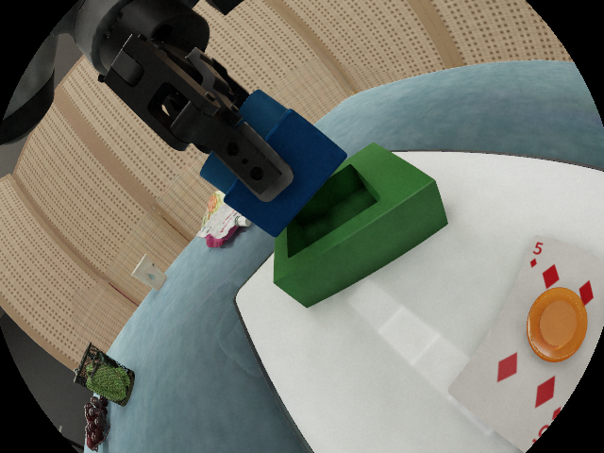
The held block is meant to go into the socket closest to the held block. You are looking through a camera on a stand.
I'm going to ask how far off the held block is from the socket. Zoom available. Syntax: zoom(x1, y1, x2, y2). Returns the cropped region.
zoom(220, 130, 390, 300)
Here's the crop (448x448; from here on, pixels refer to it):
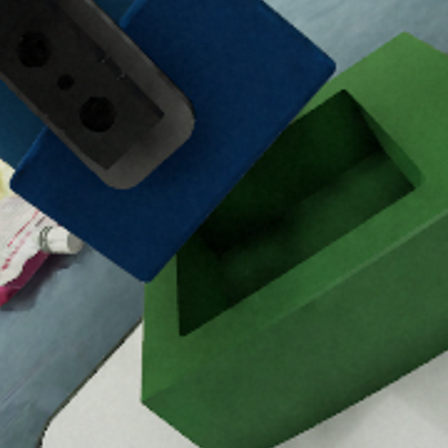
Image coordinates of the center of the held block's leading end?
(235, 143)
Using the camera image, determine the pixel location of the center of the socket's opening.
(274, 194)
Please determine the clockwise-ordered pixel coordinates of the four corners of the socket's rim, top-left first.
(174, 205), (344, 87), (429, 179), (179, 340)
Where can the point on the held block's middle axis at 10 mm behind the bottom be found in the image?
(204, 119)
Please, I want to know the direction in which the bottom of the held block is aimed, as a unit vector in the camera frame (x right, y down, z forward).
[0.78, 0.57, 0.27]
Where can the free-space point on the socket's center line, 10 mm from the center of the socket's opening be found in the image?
(253, 167)
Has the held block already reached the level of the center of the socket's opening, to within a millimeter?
No
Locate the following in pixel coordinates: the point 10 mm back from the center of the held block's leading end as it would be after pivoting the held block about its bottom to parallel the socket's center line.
(211, 113)
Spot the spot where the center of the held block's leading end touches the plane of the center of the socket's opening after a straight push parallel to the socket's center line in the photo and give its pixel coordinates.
(275, 193)
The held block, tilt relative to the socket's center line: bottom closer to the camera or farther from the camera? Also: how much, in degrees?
10 deg closer
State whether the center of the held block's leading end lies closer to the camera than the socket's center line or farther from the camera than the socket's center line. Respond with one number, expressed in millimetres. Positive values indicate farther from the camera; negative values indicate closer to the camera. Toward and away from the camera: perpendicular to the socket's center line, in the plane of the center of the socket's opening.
0
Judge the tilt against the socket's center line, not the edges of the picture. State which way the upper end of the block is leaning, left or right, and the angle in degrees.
Left, 13 degrees
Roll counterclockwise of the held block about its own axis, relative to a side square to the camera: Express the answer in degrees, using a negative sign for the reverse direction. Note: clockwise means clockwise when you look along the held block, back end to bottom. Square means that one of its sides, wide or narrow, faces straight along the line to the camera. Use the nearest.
-12
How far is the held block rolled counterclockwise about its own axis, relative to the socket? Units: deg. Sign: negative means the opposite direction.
0
